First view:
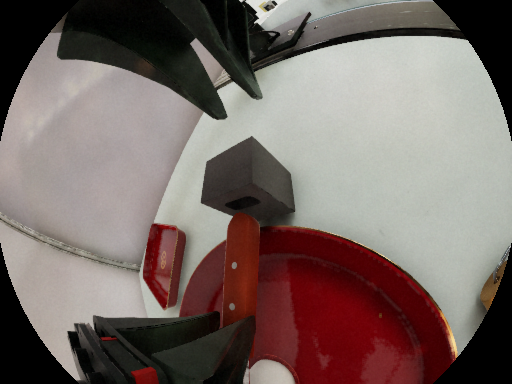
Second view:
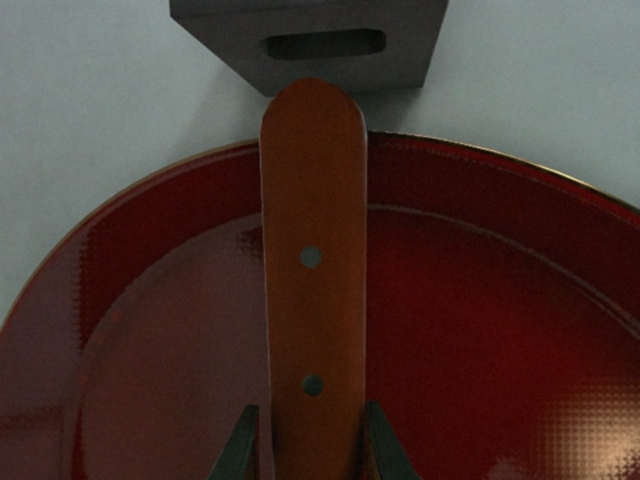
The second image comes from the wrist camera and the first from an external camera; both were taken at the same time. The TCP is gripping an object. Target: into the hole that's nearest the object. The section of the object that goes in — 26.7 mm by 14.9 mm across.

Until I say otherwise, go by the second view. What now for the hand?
Tilt the object's tail end 5° away from the viewer, pivoting on its leading end. Move the object 3 mm to the right and 8 mm toward the viewer. Then guide it straight in.
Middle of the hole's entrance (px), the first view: (242, 203)
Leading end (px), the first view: (244, 215)
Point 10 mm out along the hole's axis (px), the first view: (242, 215)
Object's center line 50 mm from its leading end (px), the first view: (240, 276)
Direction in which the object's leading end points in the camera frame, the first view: [0.03, -0.85, 0.53]
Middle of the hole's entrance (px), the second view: (323, 46)
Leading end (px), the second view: (313, 87)
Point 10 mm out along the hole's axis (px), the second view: (324, 89)
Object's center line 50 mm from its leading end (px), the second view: (316, 284)
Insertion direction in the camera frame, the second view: [-0.02, -1.00, -0.08]
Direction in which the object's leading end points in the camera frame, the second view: [-0.02, -1.00, 0.00]
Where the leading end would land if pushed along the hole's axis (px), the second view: (312, 57)
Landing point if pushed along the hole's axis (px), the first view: (244, 207)
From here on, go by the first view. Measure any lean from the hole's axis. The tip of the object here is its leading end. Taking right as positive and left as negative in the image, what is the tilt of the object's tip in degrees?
3°
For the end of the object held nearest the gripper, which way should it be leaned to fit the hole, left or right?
right
